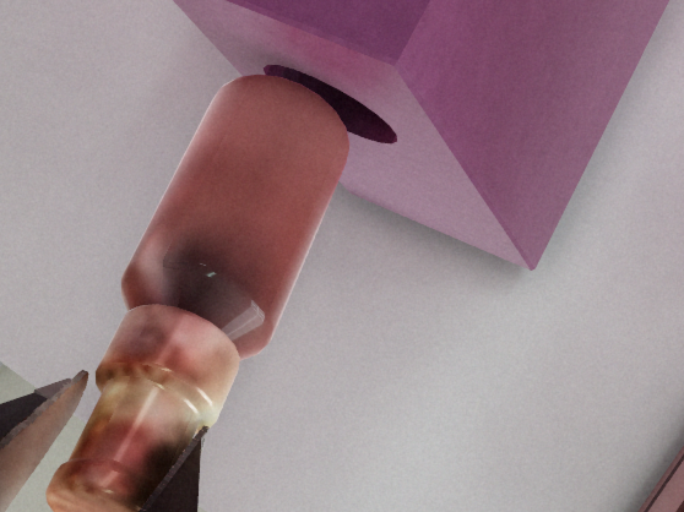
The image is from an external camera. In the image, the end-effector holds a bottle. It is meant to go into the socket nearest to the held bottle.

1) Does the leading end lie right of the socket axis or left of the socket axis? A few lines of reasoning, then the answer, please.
Leading end at [285, 119], socket at [330, 105]
Gap along the axis ≈ 5.1 mm
Pushed straight in, it lands at [303, 86]
Its miss has a component of 32.9 px left
Scale that way ≈ 7.67 px/mm
Offset = 32.9 / 7.67 = 4.3 mm
Answer: Left
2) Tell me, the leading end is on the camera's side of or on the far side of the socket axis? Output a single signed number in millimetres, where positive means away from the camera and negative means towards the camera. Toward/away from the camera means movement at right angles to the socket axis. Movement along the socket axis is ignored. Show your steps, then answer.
Leading end at [285, 119], socket at [330, 105]
Gap along the axis ≈ 5.1 mm
Pushed straight in, it lands at [303, 86]
Its miss has a component of 2.8 px towards the camera
Scale that way ≈ 1.66 px/mm
Offset = 2.8 / 1.66 = 1.7 mm
Answer: -1.7
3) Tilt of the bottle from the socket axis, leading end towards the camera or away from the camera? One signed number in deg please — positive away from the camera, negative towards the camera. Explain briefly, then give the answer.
If it were straight, the bottle would be seen about 79° from end-on
It's seen about 53° from end-on
Its back end leans 79 - 53 = 26° towards the camera, so its leading end points away from the camera
Answer: 26
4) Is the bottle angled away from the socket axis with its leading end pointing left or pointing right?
Left
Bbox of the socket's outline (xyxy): [263, 64, 397, 143]
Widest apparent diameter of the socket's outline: 151 px
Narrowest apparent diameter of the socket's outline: 33 px
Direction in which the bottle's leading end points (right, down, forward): [0.23, -0.77, 0.59]
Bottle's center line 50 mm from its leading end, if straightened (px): [94, 465]
